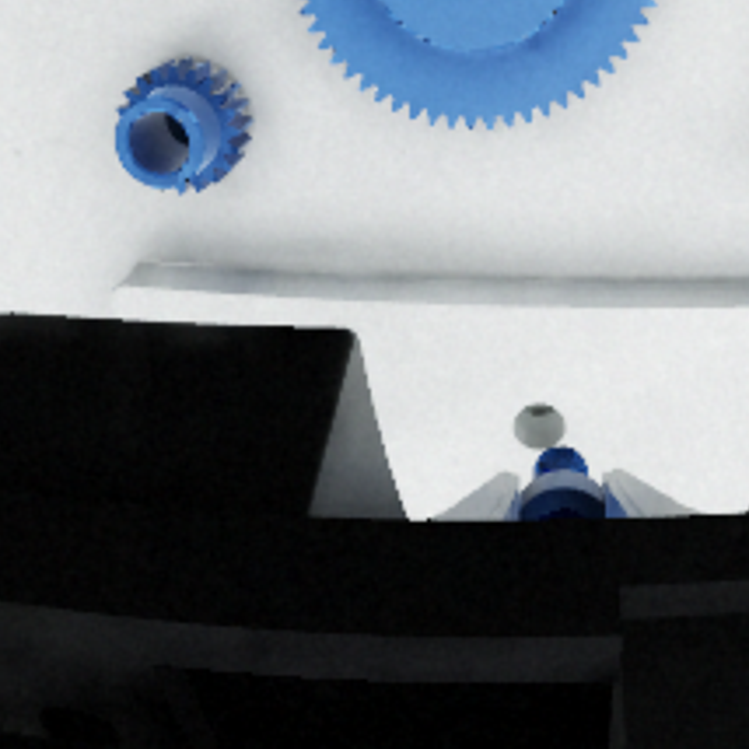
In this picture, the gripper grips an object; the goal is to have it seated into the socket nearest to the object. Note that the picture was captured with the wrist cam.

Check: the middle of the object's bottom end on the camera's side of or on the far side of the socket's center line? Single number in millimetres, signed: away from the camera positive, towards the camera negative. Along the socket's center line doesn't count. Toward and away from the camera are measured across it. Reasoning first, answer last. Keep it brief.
Leading end at (560, 470), socket at (539, 427)
Gap along the axis ≈ 26.6 mm
Pushed straight in, it lands at (557, 398)
Its miss has a component of 28.1 px towards the camera
Scale that way ≈ 5.16 px/mm
Offset = 28.1 / 5.16 = 5.4 mm
Final answer: -5.4
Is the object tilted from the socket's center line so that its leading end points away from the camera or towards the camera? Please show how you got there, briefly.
Leading end at (560, 470)
20 mm back along its center line: (563, 512)
If it were straight, that would be at (562, 536)
The difference has a component of 23.0 px towards the camera
At about 6.17 px/mm, that's 23.0 / 6.17 = 3.7 mm
Its rear end leans asin(3.7 / 20) = 11° that way, so its leading end points away from the camera
Final answer: away
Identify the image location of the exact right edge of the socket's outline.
(565, 426)
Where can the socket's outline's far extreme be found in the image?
(539, 450)
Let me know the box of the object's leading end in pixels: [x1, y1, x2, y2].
[532, 444, 587, 495]
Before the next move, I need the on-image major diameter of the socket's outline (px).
52 px
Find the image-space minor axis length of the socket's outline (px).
45 px
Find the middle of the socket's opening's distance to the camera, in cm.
21.2 cm
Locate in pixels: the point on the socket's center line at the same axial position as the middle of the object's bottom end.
(539, 501)
